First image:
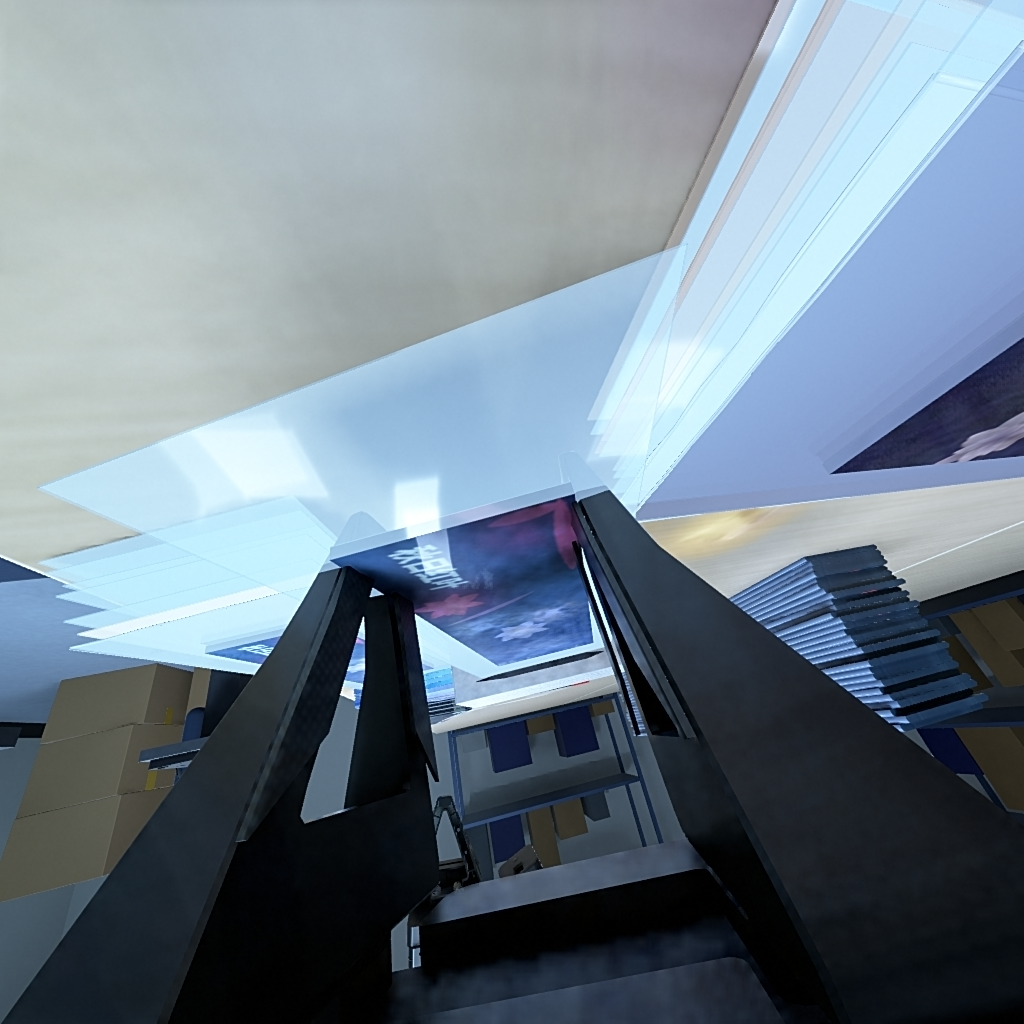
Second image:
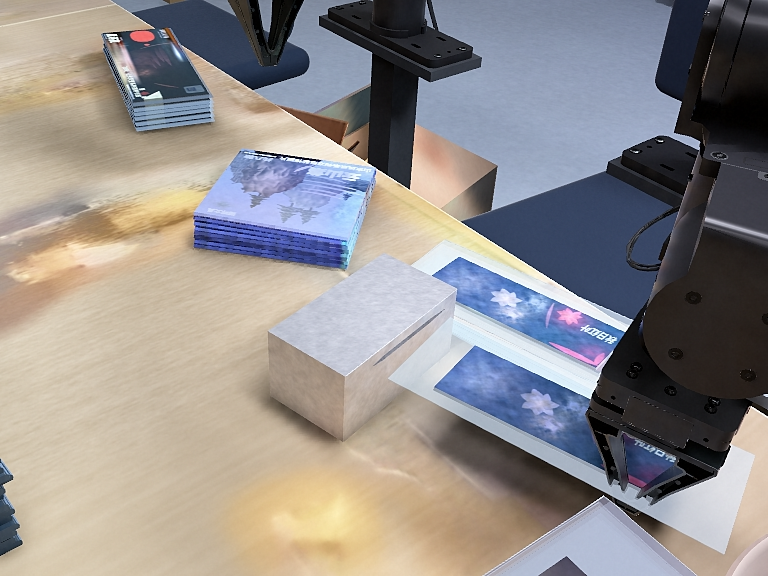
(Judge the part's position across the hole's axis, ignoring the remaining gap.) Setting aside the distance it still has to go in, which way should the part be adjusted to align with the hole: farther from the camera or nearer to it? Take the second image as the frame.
Farther

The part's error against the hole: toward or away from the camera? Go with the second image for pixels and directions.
Toward

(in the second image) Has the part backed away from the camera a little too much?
No

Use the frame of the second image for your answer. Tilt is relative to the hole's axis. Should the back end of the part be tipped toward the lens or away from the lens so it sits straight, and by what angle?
Toward the lens, 5°

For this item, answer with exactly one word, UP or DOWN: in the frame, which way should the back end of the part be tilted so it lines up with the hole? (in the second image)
DOWN

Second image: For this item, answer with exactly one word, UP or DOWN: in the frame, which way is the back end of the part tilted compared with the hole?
UP

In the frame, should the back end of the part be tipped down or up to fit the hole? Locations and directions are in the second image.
down

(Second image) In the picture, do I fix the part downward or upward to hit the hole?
Fix it upward in the picture.
